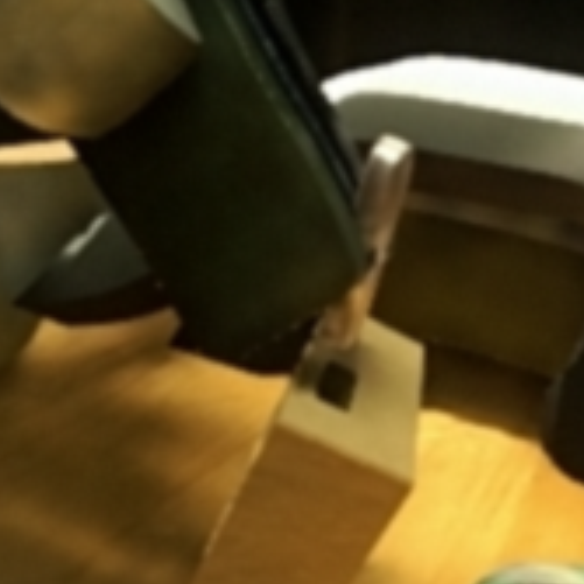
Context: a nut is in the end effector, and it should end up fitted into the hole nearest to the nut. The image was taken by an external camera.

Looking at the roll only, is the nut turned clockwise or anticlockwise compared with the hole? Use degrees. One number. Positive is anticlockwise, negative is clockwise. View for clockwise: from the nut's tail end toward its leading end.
-10

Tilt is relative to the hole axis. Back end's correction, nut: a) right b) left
a

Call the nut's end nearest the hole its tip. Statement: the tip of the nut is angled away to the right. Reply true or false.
true

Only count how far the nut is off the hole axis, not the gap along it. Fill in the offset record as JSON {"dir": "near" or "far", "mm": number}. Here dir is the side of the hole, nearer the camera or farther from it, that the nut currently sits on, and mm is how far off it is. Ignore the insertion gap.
{"dir": "far", "mm": 3.2}

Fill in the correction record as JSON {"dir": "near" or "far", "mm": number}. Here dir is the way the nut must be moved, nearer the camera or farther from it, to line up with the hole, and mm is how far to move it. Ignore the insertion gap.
{"dir": "near", "mm": 3.2}
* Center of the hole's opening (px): [337, 385]
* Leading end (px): [338, 342]
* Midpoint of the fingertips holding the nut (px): [314, 304]
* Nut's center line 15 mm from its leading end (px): [373, 222]
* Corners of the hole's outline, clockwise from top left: [328, 358], [358, 374], [348, 414], [313, 397]
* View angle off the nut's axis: 69 degrees

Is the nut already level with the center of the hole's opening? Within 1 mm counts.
No
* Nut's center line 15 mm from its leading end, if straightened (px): [396, 234]
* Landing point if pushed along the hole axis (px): [325, 365]
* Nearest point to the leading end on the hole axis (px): [350, 361]
